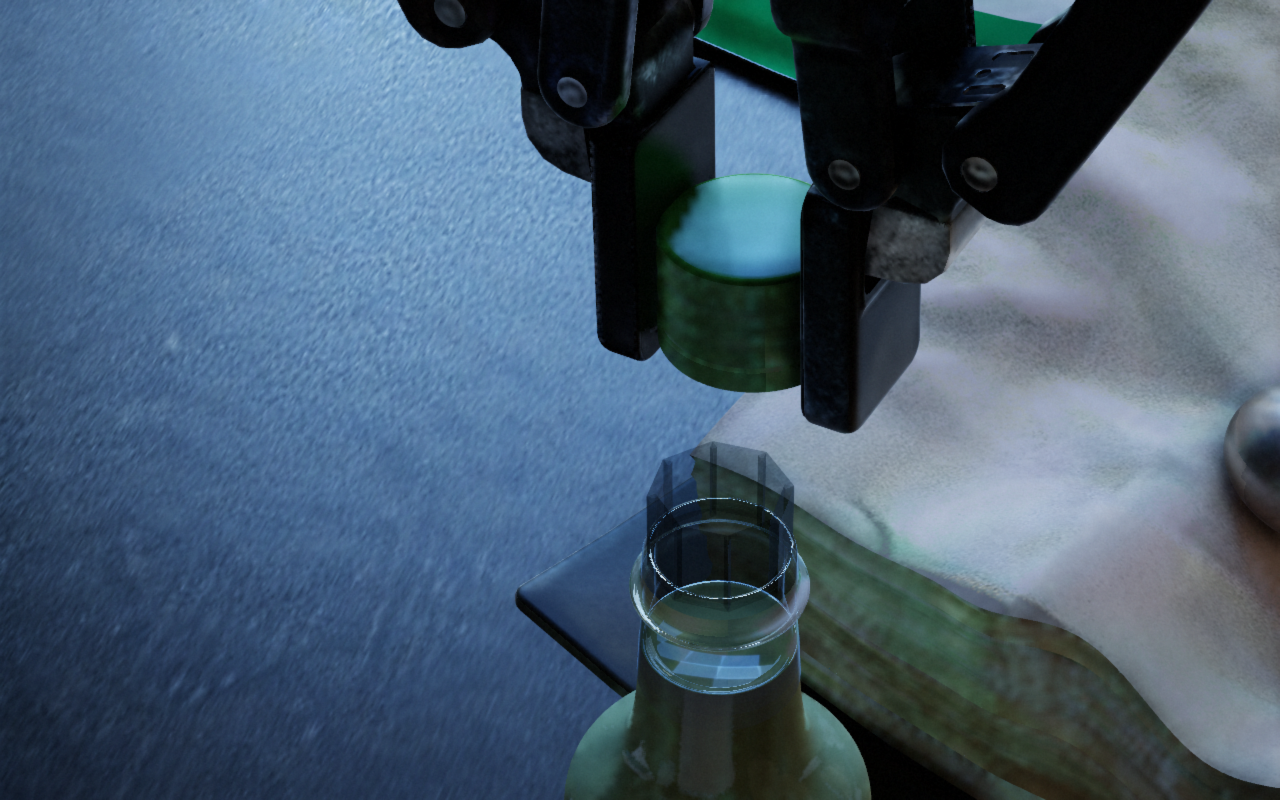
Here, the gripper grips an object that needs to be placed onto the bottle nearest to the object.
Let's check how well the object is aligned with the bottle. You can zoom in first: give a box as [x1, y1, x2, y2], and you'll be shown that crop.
[490, 90, 990, 590]
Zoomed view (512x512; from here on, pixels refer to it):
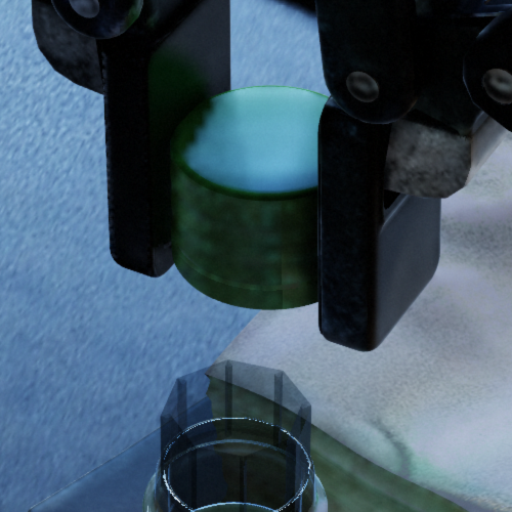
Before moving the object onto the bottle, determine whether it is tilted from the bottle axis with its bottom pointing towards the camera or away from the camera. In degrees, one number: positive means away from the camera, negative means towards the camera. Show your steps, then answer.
If it were straight, the object would be seen about 49° from end-on
It's seen about 53° from end-on
Its rear end leans 53 - 49 = 4° away from the camera, so its bottom points towards the camera
Final answer: -4
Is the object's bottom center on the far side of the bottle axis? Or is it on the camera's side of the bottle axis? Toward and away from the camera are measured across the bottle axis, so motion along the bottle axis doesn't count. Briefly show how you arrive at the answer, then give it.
Bottom at [270, 250], bottle at [236, 410]
Gap along the axis ≈ 29.7 mm
Pushed straight on, it lands at [267, 415]
Its miss has a component of 3.9 px towards the camera
Scale that way ≈ 5.08 px/mm
Offset = 3.9 / 5.08 = 0.8 mm
Final answer: camera's side
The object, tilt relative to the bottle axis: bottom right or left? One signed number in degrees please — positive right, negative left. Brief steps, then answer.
Bottom at [270, 250]
10 mm back along its center line: [269, 188]
If it were straight, that would be at [271, 191]
The difference has a component of 1.6 px left
At about 7.8 px/mm, that's 1.6 / 7.8 = 0.2 mm
Its rear end leans asin(0.2 / 10) = 1° that way, so its bottom points right
Final answer: +1
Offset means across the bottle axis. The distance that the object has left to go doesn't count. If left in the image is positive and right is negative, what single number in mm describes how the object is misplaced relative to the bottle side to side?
-4.2 mm
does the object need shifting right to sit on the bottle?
no
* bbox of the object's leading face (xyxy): [172, 191, 369, 311]
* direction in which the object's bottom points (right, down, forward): [0.03, 0.78, 0.62]
